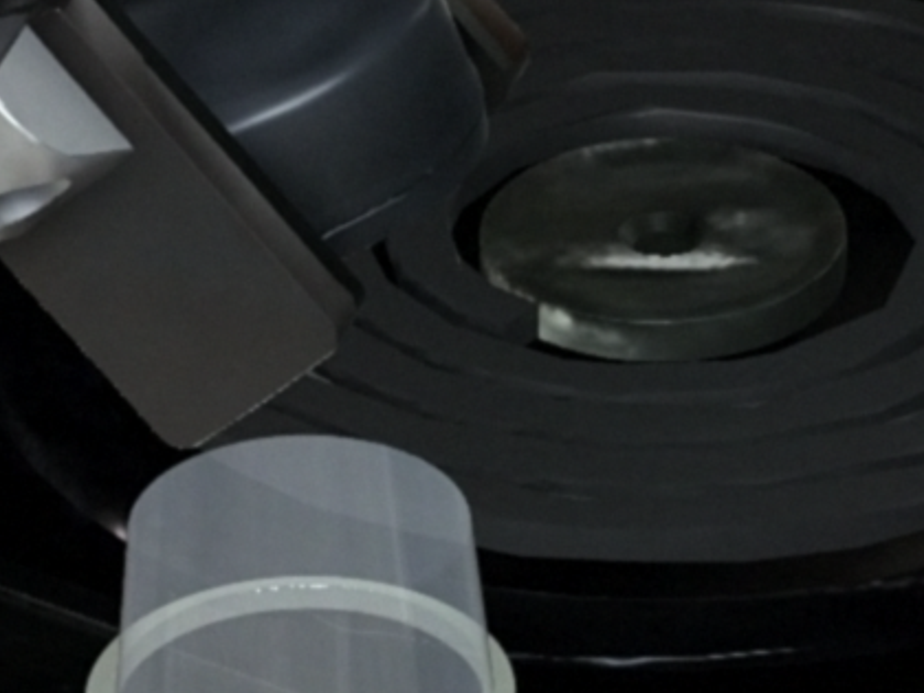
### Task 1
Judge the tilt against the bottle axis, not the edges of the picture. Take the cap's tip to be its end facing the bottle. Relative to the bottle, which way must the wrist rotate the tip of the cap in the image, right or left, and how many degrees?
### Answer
Left, 16 degrees

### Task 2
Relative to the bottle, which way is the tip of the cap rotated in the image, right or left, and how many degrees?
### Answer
Right, 16 degrees

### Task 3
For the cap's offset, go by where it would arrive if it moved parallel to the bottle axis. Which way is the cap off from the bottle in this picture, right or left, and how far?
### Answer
Left, 1 mm

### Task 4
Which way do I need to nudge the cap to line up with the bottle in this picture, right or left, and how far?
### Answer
Right, 1 mm

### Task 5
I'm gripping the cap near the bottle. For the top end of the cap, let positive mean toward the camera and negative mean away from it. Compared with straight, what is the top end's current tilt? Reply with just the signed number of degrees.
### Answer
-7

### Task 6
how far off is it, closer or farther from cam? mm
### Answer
closer, 3 mm

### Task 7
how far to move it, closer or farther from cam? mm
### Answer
farther, 3 mm
